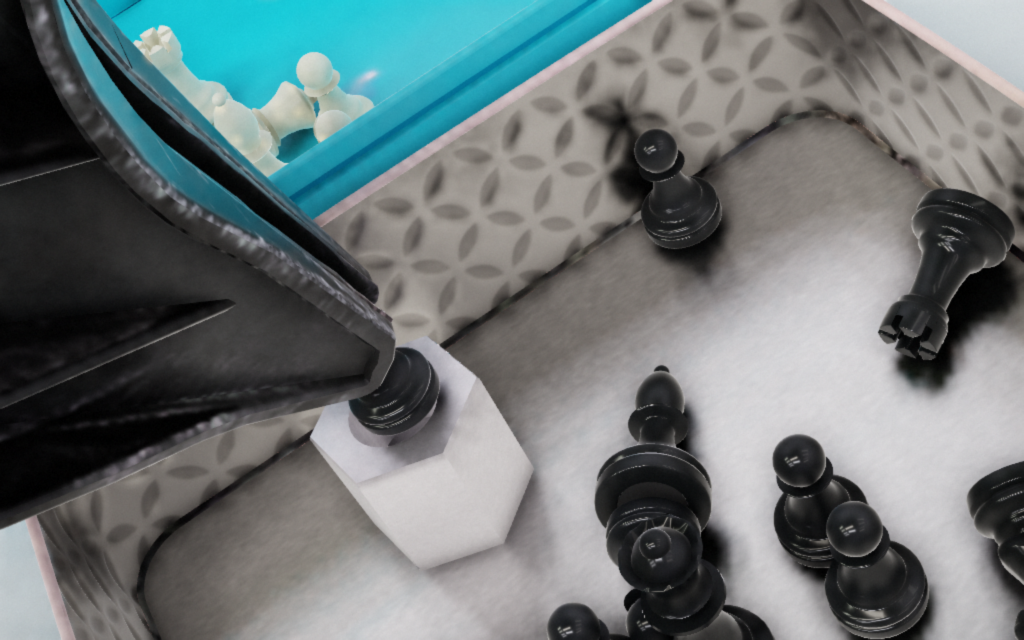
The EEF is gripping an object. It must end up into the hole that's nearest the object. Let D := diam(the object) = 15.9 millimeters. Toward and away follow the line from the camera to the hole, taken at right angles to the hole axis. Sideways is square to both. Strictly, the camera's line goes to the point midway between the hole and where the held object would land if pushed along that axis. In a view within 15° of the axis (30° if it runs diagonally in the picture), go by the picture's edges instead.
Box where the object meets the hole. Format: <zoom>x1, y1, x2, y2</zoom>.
<zoom>310, 290, 530, 510</zoom>
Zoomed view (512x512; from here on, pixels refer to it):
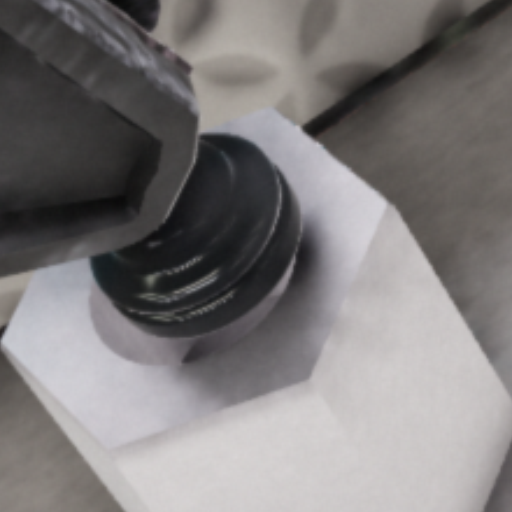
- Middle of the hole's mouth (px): x=192, y=272
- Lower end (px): x=210, y=253
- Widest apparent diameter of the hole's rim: 225 px
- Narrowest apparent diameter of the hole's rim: 159 px
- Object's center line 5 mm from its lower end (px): x=178, y=215
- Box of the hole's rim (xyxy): [89, 182, 295, 366]
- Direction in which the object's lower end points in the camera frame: [0.42, 0.59, 0.69]
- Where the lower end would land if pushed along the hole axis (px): x=218, y=265
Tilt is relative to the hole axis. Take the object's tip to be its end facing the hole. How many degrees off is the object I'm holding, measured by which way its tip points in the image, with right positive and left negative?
4°
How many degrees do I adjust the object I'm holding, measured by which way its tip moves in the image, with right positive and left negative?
-4°
